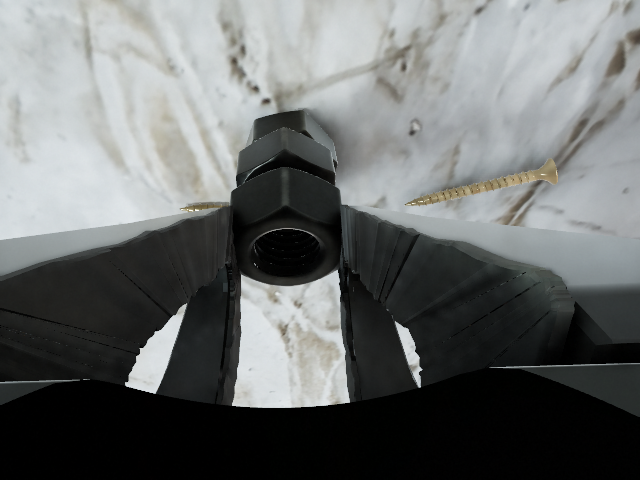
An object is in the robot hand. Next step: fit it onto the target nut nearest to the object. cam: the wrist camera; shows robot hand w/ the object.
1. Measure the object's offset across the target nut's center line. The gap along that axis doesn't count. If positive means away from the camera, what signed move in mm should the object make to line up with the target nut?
+3 mm

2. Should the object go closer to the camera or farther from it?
Farther

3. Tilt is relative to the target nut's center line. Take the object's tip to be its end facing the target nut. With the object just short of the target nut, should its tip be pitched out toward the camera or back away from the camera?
Back away from the camera

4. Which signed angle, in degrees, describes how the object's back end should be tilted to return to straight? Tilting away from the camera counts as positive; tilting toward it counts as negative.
-10°
